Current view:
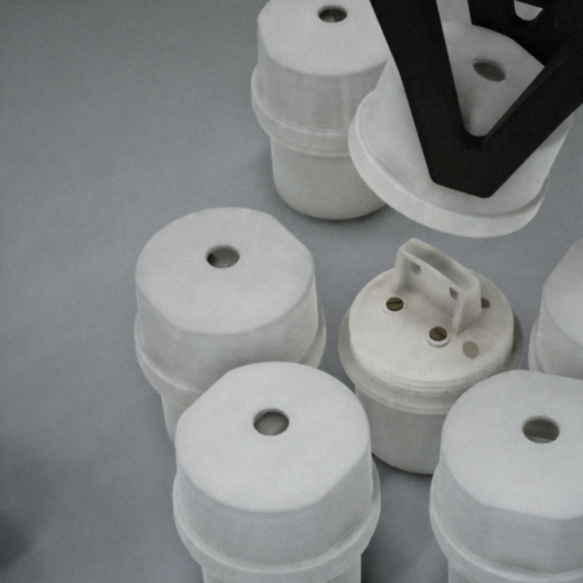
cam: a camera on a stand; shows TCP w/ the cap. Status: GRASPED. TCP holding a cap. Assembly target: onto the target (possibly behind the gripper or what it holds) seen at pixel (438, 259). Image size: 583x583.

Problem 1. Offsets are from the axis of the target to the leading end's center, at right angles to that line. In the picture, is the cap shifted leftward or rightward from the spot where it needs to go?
It's shifted rightward.
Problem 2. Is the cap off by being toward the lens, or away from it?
Away from the lens, 5.9 mm.
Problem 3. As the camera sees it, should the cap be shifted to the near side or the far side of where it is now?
the near side
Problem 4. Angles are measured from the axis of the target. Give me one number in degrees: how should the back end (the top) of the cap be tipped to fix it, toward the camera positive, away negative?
+3°
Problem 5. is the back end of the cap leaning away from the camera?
yes
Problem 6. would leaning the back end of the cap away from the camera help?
no
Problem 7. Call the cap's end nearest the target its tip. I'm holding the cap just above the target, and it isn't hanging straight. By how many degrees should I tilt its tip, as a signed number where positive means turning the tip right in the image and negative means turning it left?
19°
